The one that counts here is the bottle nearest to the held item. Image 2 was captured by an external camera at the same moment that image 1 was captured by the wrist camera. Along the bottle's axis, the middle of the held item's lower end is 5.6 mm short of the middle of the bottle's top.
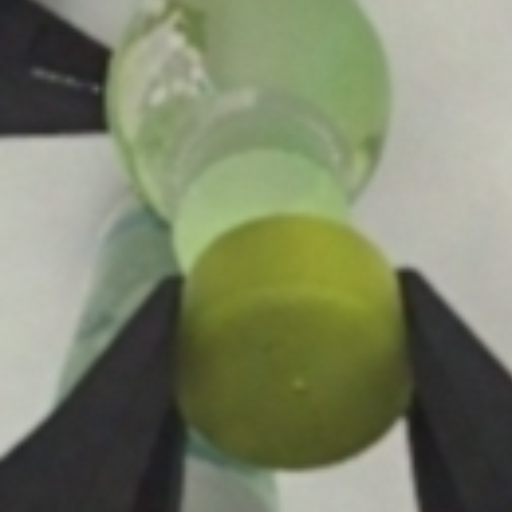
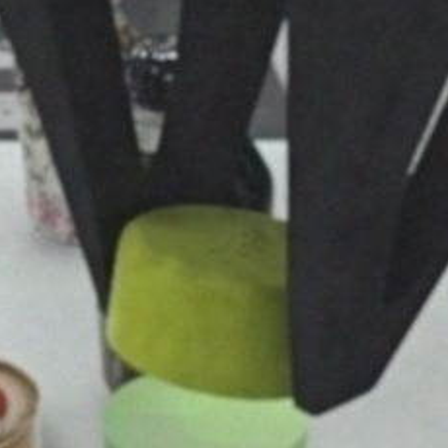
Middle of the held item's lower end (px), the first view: x=291, y=304
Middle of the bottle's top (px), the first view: x=263, y=233
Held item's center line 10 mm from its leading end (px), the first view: x=292, y=365
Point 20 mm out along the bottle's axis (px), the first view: x=273, y=327
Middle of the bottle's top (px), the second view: x=205, y=414
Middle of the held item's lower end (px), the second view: x=224, y=345
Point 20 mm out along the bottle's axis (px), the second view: x=203, y=265
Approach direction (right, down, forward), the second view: [-0.02, 0.86, 0.51]
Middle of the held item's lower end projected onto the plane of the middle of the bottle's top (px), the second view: x=224, y=383
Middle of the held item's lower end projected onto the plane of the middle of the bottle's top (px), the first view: x=287, y=279

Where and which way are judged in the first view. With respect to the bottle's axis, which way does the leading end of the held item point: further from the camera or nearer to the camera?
Nearer

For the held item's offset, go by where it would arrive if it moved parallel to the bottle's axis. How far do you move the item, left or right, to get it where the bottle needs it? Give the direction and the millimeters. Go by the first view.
2.6 mm left

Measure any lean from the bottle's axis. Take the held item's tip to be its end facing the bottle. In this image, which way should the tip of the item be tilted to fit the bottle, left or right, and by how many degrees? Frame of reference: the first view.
Left, 5.7 degrees

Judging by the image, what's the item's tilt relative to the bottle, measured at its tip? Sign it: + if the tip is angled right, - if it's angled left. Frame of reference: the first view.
5.7°

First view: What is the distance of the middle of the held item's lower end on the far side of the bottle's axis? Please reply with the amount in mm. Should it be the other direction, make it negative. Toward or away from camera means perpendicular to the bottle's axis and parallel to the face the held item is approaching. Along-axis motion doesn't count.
+7.9
